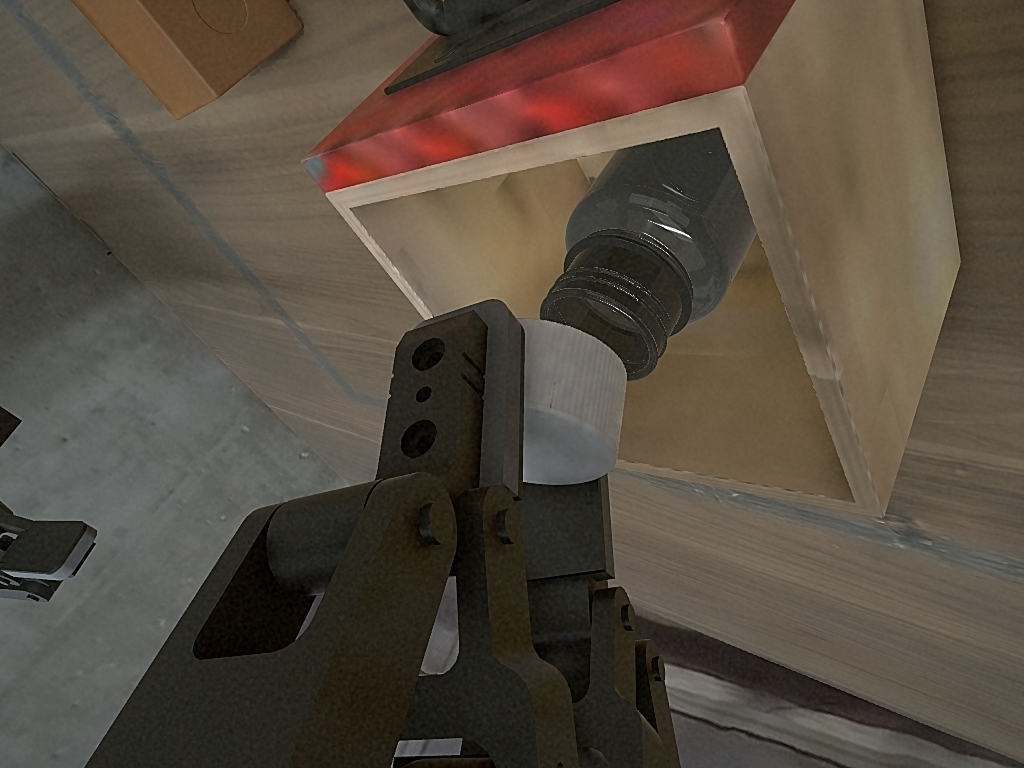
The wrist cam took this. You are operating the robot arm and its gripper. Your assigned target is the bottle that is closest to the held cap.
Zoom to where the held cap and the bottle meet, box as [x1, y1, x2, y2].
[370, 70, 800, 500]
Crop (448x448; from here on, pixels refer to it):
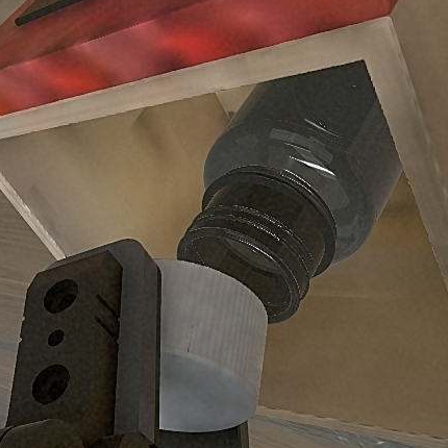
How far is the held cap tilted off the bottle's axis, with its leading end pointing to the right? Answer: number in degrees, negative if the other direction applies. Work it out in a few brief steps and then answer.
Leading end at (175,311)
10 mm back along its center line: (167,355)
If it were straight, that would be at (151,349)
The difference has a component of 16.8 px to the right
At about 5.15 px/mm, that's 16.8 / 5.15 = 3.3 mm
Its rear end leans asin(3.3 / 10) = 19° that way, so its leading end points to the left
Answer: -19
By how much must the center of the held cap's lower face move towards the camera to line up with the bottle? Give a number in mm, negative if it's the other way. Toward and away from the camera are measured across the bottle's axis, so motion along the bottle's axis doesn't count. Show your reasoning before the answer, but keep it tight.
Leading end at (175,311), bottle at (234,281)
Gap along the axis ≈ 25.5 mm
Pushed straight on, it lands at (232,224)
Its miss has a component of 46.9 px nearer to the camera
Scale that way ≈ 2.51 px/mm
Offset = 46.9 / 2.51 = 18.7 mm
Answer: -18.7
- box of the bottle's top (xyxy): [175, 231, 298, 326]
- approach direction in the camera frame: [0.50, -0.75, 0.44]
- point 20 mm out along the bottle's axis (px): (195,344)
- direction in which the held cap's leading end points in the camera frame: [0.18, -0.86, 0.48]
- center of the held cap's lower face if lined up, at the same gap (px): (184,363)
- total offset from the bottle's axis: 20.0 mm
